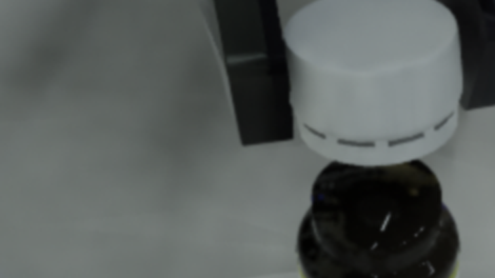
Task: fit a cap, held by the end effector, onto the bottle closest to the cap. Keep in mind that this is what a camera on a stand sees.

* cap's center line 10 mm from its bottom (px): (372, 52)
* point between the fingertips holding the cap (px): (375, 93)
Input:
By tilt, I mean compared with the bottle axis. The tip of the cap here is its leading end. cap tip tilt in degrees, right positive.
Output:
3
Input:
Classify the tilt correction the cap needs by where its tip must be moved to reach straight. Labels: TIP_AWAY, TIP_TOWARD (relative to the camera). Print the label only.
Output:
TIP_AWAY
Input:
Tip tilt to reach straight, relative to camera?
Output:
10° away from the camera.
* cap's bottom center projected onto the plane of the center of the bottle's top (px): (380, 192)
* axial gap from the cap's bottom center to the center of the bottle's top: 13.6 mm
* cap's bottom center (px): (378, 120)
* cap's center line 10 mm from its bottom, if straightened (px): (377, 60)
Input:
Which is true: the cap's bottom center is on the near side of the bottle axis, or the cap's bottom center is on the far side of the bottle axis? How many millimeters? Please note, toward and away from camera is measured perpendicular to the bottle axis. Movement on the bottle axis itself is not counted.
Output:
far side, 0.3 mm
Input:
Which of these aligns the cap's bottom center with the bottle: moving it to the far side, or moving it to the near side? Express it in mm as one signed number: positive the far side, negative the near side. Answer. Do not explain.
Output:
-0.3
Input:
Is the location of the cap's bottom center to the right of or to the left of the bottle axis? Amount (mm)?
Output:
right, 0.5 mm
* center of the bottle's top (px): (376, 194)
